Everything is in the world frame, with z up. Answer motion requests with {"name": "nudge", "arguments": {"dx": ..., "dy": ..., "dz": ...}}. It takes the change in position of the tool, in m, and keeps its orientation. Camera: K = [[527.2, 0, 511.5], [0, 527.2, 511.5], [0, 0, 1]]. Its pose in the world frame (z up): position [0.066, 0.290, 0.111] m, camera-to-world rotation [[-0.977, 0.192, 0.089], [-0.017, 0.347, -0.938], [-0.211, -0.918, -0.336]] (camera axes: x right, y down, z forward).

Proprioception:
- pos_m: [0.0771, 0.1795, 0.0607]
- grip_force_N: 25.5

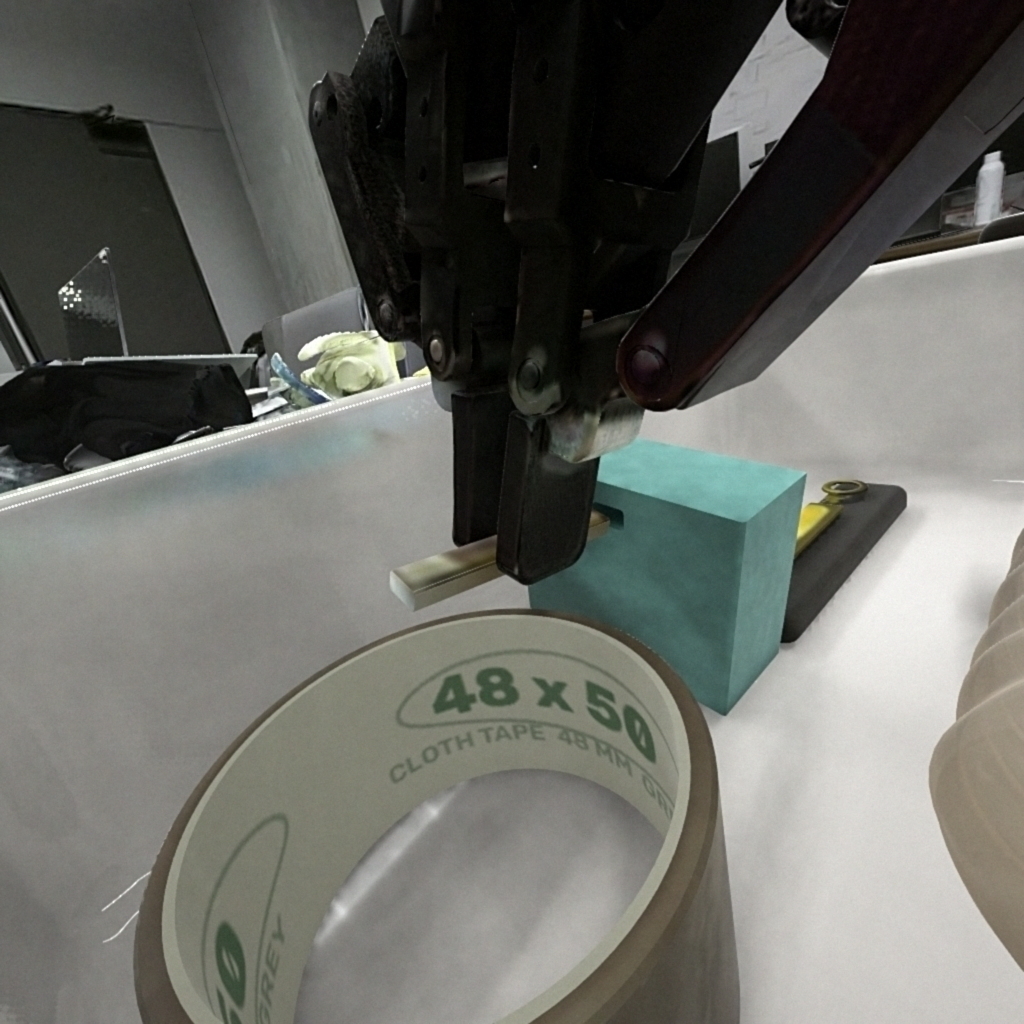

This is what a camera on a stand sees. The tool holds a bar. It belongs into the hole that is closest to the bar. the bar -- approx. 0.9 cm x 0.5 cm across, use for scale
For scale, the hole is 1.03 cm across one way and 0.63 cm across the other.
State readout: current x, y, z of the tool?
[0.0771, 0.1795, 0.0607]
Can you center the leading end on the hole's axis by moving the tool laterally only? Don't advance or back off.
{"name": "nudge", "arguments": {"dx": 0.0004, "dy": -0.0005, "dz": -0.0015}}
